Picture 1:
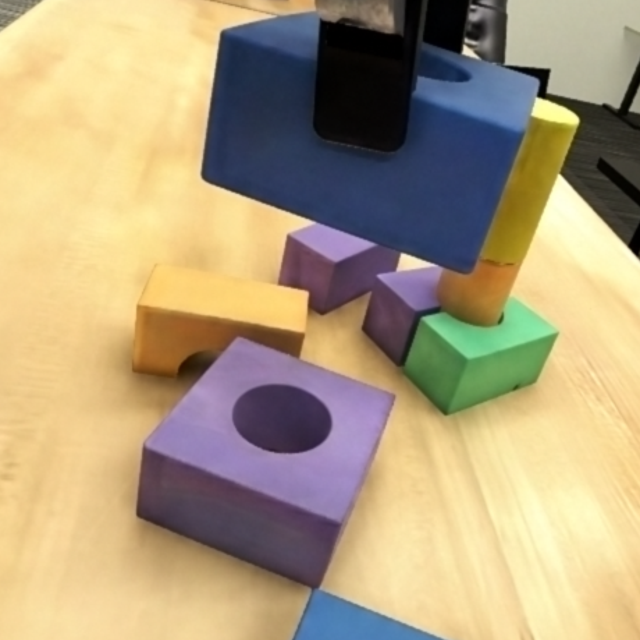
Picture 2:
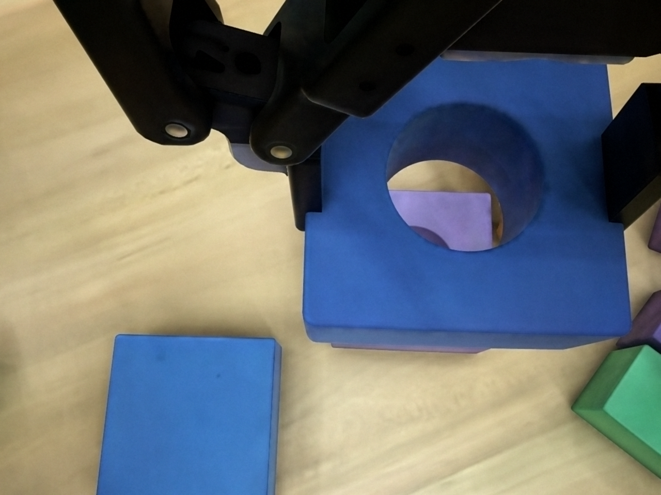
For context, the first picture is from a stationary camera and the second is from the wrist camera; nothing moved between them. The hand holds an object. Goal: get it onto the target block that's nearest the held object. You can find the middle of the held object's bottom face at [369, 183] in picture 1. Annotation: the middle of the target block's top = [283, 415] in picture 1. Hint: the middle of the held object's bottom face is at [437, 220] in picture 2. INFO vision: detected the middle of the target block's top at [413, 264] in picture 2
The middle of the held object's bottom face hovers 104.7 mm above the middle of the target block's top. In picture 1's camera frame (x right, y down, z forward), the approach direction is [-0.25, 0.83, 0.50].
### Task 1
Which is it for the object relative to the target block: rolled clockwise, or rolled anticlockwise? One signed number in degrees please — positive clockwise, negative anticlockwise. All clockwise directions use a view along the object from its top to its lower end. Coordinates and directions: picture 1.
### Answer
-0.1
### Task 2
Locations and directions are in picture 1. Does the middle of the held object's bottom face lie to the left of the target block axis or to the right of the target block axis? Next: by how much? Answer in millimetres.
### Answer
right, 10 mm
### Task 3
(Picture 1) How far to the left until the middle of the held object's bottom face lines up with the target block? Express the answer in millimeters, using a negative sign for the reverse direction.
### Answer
10
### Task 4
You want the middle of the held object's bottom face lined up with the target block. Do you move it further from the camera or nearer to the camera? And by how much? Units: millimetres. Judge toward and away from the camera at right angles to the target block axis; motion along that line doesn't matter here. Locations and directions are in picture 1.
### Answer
further, 8 mm
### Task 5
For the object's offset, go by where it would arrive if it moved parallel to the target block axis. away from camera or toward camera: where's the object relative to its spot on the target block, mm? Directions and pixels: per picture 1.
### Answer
toward camera, 8 mm
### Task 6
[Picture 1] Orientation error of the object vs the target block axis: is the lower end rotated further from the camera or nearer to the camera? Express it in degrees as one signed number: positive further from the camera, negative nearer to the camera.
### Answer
-0.3
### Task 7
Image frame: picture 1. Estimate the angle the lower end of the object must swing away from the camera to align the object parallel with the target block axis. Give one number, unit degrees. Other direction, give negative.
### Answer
0.3
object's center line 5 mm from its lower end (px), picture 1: [373, 168]
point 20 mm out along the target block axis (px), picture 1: [292, 375]
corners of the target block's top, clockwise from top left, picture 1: [237, 333], [398, 393], [344, 524], [140, 443]
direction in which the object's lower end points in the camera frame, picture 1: [-0.25, 0.83, 0.49]
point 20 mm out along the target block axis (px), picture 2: [418, 254]
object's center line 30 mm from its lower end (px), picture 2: [457, 185]
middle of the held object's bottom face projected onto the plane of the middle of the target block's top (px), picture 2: [400, 288]
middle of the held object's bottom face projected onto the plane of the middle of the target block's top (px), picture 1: [305, 435]
